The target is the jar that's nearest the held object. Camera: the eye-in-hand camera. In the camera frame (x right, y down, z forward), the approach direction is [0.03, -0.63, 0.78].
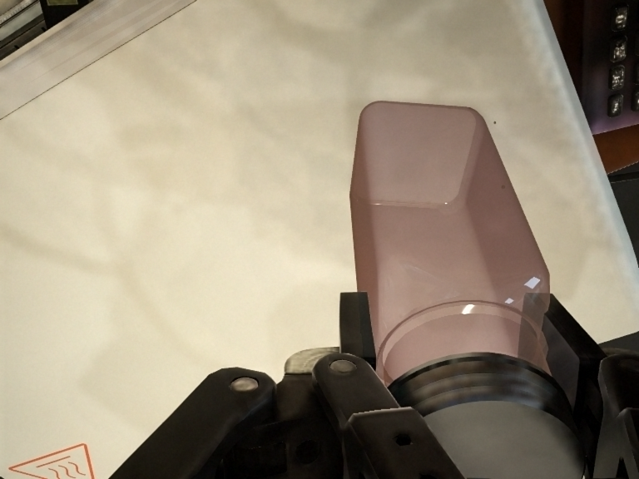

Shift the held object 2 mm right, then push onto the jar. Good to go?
No. Swing the held object's rear end 2° left and 8° away from the camera, pivoting on its leading end. Then make that move, and guide it straight on.
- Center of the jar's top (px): (471, 406)
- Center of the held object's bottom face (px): (467, 430)
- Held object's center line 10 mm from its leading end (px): (475, 467)
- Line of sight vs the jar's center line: 54°
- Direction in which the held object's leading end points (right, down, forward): [0.03, -0.51, 0.86]
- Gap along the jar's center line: 6 mm
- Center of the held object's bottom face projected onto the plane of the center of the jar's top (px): (463, 408)
